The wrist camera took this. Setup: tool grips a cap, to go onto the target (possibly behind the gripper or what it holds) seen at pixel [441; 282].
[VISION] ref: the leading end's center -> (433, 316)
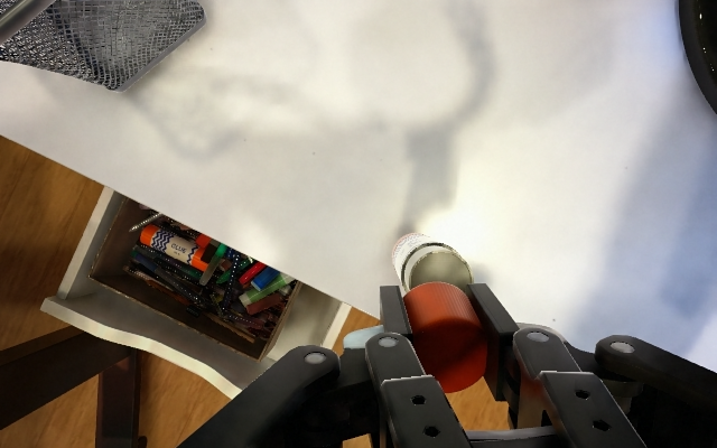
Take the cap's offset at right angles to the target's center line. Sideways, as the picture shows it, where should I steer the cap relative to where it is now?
Further right
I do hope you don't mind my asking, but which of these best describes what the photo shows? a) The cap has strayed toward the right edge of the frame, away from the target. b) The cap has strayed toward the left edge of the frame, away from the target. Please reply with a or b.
b
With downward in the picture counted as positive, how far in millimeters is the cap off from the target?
+10.9 mm
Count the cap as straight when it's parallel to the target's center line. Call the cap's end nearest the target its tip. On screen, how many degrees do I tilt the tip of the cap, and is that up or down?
17.5°, down
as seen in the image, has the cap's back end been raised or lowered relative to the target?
it's been lowered.
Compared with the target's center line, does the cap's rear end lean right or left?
Right
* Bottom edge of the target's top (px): (441, 315)
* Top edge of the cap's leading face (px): (436, 281)
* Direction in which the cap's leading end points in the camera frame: [-0.03, -0.33, 0.94]
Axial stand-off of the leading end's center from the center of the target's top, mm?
Hard to tell from nearly end-on: roughly 2 to 20 mm. A side view would settle it.
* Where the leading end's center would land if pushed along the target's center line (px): (431, 312)
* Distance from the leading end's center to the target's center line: 11.5 mm
